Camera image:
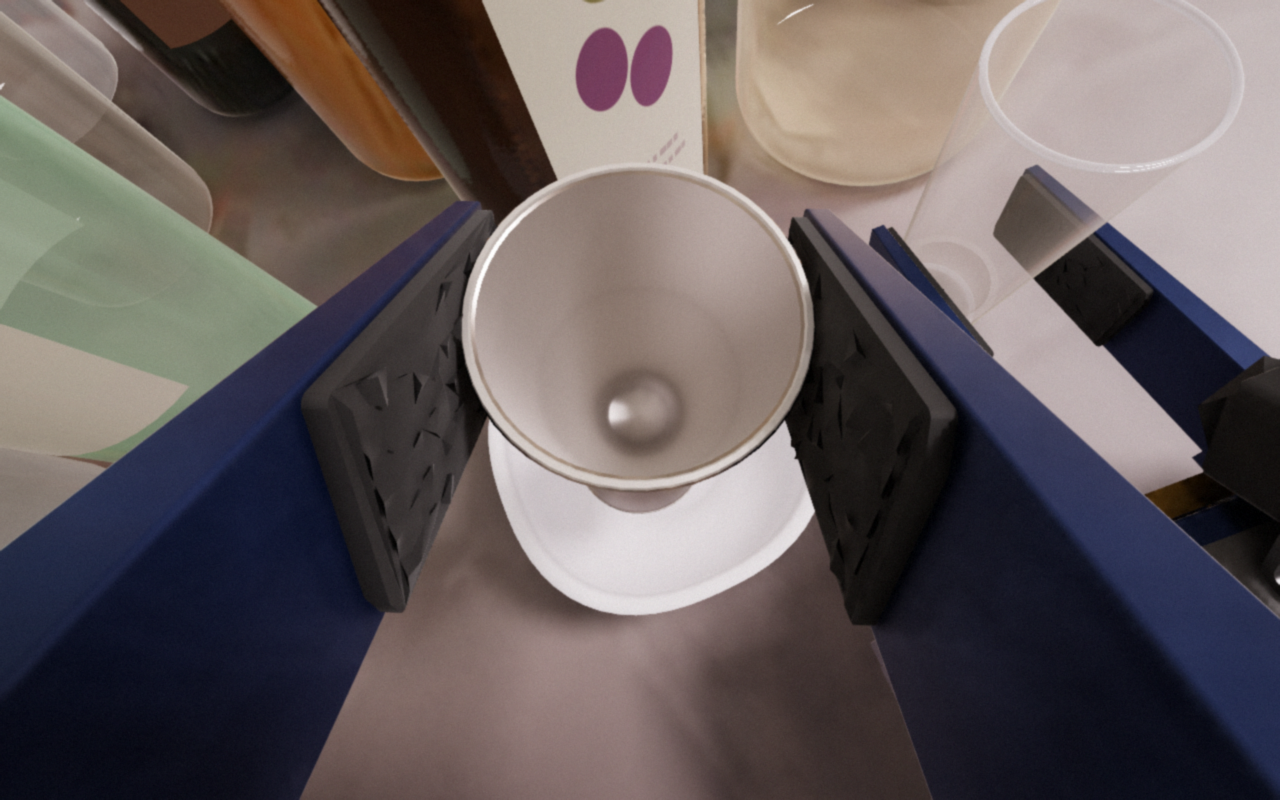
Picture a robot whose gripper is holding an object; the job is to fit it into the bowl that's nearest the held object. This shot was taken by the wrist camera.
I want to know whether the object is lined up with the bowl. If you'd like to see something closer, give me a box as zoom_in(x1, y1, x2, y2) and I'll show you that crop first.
zoom_in(330, 190, 940, 800)
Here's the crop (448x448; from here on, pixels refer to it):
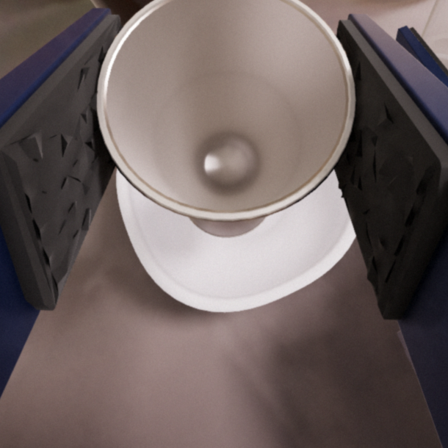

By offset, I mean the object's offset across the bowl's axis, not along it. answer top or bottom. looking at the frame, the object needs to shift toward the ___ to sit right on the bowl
top

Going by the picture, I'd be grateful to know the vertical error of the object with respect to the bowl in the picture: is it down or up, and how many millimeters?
Down, 9 mm

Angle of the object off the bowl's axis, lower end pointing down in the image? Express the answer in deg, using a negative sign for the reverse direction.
-1.4

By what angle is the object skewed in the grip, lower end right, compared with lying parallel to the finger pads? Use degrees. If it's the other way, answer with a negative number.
-0.7

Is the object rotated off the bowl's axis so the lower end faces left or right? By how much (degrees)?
Left, 8.2°

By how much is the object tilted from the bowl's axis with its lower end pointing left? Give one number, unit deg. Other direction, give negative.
8.2

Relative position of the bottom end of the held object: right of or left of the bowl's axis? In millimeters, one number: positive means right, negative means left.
0

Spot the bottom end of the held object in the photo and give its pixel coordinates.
(227, 189)

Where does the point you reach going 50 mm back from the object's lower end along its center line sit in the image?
(229, 155)

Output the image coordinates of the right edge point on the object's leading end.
(274, 189)

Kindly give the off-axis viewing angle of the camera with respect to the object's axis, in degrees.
9.9°

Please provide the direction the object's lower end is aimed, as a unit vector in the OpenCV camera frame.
[-0.01, 0.26, 0.97]

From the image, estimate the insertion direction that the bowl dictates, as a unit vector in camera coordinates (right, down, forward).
[0.13, 0.28, 0.95]

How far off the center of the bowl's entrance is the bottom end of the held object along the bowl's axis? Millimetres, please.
Unclear from nearly end-on: probably 8 to 27 mm. A look from the side would help.

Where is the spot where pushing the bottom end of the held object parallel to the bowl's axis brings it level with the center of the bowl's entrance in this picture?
(234, 199)

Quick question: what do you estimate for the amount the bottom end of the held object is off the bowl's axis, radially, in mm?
9 mm

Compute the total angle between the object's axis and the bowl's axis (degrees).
8.3°
